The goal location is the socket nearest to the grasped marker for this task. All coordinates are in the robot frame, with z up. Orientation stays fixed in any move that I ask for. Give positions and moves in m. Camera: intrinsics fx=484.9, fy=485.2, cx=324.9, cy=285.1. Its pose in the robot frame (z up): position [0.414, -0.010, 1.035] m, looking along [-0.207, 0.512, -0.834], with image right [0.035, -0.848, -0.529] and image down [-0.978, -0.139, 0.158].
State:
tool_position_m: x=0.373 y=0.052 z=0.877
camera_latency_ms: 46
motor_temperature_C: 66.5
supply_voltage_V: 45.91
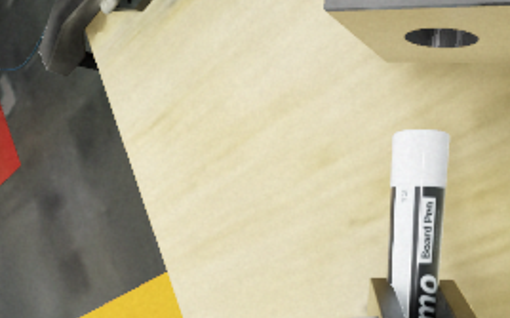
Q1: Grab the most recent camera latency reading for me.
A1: 46 ms

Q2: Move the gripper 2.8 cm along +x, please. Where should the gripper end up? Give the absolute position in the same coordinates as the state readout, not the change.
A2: x=0.401 y=0.052 z=0.877
